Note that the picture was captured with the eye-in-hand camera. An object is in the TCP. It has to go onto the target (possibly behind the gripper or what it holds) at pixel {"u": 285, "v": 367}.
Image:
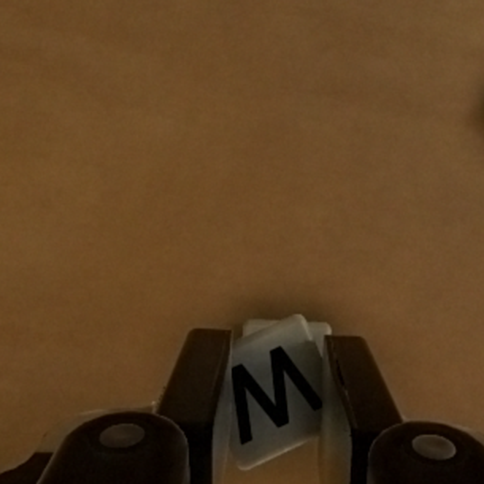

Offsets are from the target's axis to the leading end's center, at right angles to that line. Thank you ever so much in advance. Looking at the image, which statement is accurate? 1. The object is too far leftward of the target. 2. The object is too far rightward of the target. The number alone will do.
1

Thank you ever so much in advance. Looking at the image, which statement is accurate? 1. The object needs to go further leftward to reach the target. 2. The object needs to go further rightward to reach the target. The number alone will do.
2

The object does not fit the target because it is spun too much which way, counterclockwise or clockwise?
counterclockwise

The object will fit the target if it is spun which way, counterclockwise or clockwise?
clockwise

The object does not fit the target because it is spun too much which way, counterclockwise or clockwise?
counterclockwise
